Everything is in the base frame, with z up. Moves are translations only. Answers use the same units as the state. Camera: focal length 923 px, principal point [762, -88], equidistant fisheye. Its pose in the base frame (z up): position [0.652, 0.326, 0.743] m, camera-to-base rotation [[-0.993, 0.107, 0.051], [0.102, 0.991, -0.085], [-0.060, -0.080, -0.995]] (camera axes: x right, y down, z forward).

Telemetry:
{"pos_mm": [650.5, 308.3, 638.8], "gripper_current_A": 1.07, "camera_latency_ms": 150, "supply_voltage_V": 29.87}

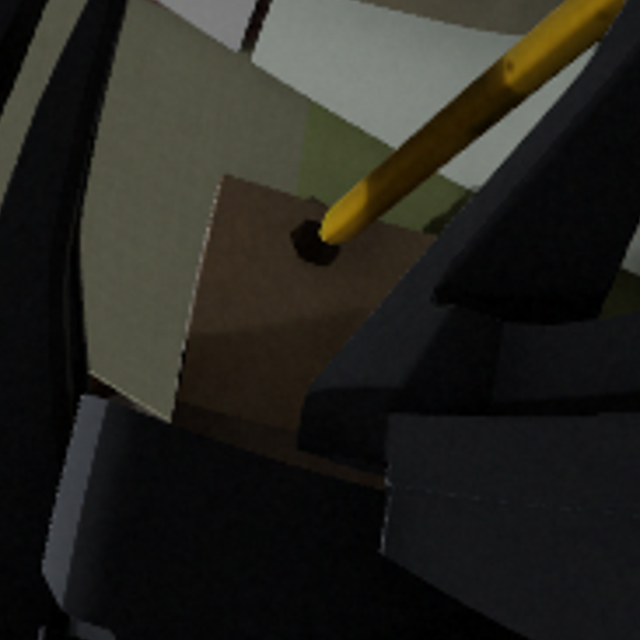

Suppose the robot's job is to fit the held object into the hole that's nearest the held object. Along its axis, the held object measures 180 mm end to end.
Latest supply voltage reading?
29.87 V
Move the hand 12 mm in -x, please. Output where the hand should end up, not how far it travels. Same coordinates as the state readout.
[638.5, 308.3, 638.8]
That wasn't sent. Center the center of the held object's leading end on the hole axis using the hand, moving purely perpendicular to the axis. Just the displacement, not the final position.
[1.1, -2.0, -1.5]
